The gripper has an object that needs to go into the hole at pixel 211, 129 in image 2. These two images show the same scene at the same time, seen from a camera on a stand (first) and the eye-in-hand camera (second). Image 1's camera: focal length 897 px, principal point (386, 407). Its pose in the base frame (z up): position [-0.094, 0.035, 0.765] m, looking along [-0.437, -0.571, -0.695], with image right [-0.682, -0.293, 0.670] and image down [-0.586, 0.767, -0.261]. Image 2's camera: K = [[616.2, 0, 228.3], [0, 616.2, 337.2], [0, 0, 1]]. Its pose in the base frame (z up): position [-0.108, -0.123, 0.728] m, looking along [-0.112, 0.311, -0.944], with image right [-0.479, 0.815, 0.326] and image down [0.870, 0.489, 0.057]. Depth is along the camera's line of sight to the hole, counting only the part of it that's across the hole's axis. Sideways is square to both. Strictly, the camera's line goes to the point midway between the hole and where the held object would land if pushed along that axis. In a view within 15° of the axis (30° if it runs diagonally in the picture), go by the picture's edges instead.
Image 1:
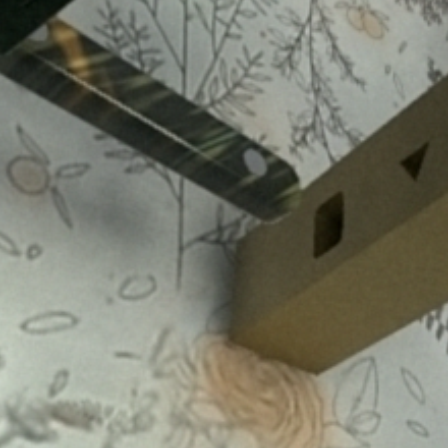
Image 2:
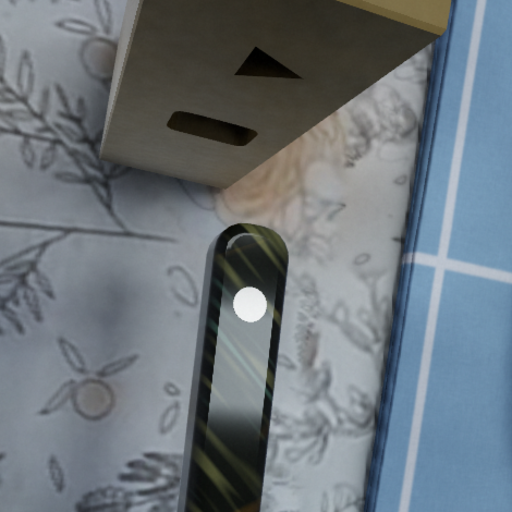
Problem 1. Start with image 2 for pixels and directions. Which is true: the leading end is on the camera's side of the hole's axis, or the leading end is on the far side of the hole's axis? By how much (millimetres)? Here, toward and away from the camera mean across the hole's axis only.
Camera's side, 6.8 mm
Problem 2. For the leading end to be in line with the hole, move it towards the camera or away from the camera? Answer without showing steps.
Away
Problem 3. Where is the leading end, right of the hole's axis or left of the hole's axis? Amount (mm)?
Right, 9.1 mm
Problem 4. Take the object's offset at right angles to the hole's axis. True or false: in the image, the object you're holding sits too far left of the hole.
False
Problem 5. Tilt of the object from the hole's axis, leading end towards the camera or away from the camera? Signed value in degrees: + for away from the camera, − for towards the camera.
5
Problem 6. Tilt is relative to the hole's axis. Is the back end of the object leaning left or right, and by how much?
Right, 3°
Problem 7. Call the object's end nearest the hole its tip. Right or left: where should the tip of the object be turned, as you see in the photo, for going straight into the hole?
right
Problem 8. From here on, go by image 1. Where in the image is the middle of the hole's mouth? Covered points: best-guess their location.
(328, 224)
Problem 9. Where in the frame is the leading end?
(290, 201)
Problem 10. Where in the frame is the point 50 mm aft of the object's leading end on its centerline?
(70, 69)
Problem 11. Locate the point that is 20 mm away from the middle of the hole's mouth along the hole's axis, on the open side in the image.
(255, 186)
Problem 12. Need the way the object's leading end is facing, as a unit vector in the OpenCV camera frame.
[0.67, 0.29, 0.68]
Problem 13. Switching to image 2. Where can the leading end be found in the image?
(250, 228)
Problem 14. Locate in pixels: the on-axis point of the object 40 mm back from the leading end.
(222, 476)
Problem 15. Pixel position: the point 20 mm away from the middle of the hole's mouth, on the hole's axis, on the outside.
(192, 243)
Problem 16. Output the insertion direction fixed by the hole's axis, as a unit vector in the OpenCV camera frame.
[0.17, -0.99, 0.00]
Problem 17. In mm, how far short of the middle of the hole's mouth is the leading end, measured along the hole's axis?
16.8 mm
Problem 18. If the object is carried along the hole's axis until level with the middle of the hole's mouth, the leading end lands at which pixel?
(267, 125)
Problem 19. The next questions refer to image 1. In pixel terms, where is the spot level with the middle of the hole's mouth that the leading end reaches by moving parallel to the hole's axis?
(352, 233)
